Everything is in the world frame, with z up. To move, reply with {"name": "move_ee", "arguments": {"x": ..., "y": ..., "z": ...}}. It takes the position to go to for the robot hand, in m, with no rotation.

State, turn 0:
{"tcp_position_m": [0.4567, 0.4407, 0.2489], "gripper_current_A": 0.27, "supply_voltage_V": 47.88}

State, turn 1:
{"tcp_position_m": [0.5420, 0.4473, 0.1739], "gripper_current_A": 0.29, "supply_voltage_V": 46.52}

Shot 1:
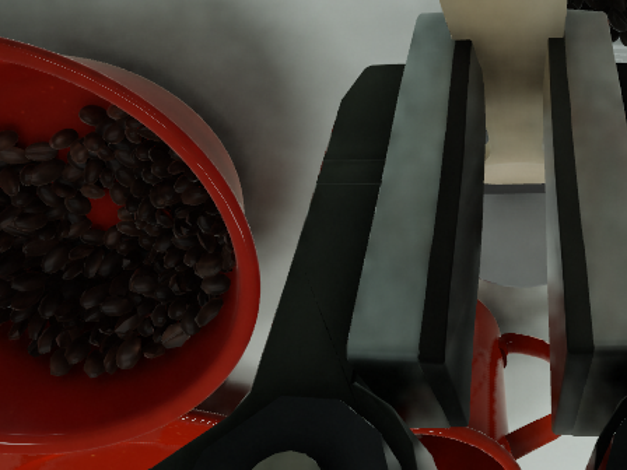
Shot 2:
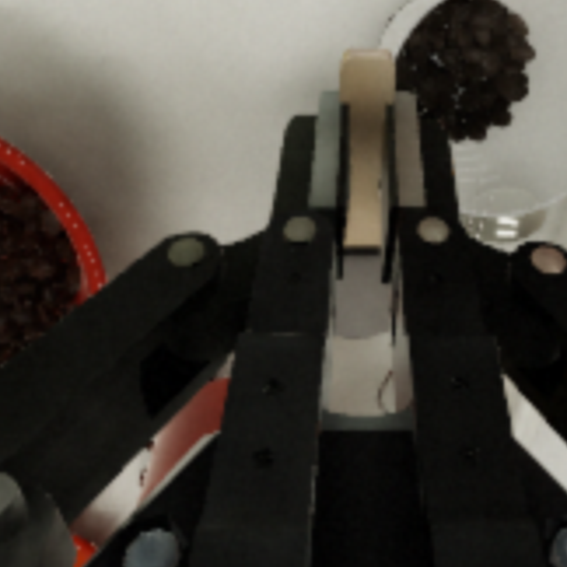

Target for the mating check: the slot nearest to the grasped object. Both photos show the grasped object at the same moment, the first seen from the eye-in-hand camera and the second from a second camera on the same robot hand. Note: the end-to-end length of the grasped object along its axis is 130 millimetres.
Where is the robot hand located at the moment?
[0.5420, 0.4473, 0.1739]
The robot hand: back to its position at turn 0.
{"name": "move_ee", "arguments": {"x": 0.4567, "y": 0.4407, "z": 0.2489}}
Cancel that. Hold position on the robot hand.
{"name": "move_ee", "arguments": {"x": 0.5420, "y": 0.4473, "z": 0.1739}}
